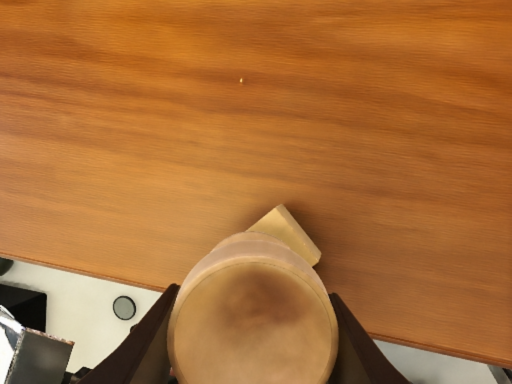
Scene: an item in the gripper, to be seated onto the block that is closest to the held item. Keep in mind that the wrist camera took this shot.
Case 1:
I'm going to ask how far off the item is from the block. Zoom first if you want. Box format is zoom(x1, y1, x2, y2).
zoom(40, 94, 330, 384)
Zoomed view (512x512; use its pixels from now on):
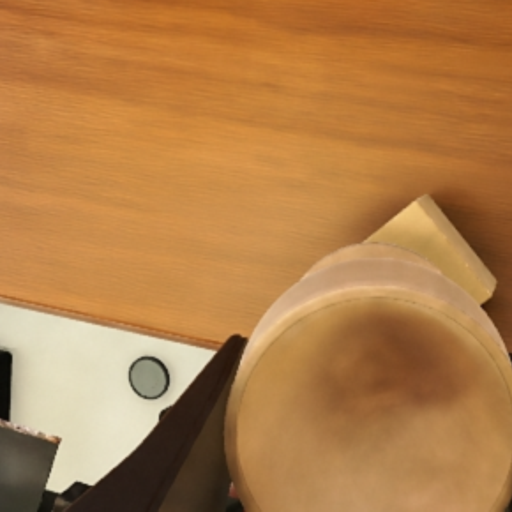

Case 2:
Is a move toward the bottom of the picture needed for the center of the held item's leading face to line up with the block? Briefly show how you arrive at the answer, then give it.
Leading end at (374, 330), block at (406, 284)
Gap along the axis ≈ 7.2 mm
Pushed straight on, it lands at (381, 321)
Its miss has a component of 38.6 px toward the bottom of the picture
Scale that way ≈ 4.11 px/mm
Offset = 38.6 / 4.11 = 9.4 mm
So: No

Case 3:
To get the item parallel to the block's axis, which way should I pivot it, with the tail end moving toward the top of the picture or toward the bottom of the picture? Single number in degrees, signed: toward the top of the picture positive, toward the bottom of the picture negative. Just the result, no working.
-1

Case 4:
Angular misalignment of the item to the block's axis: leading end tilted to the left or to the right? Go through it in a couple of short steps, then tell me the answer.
Leading end at (374, 330)
50 mm back along its center line: (375, 418)
If it were straight, that would be at (296, 419)
The difference has a component of 76.9 px to the right
At about 5.91 px/mm, that's 76.9 / 5.91 = 13.0 mm
Its tail end leans asin(13.0 / 50) = 15° that way, so its leading end points to the left
So: Left
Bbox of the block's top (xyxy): [324, 198, 493, 367]
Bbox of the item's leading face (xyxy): [284, 241, 463, 417]
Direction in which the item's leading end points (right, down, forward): [-0.02, -0.07, 1.00]
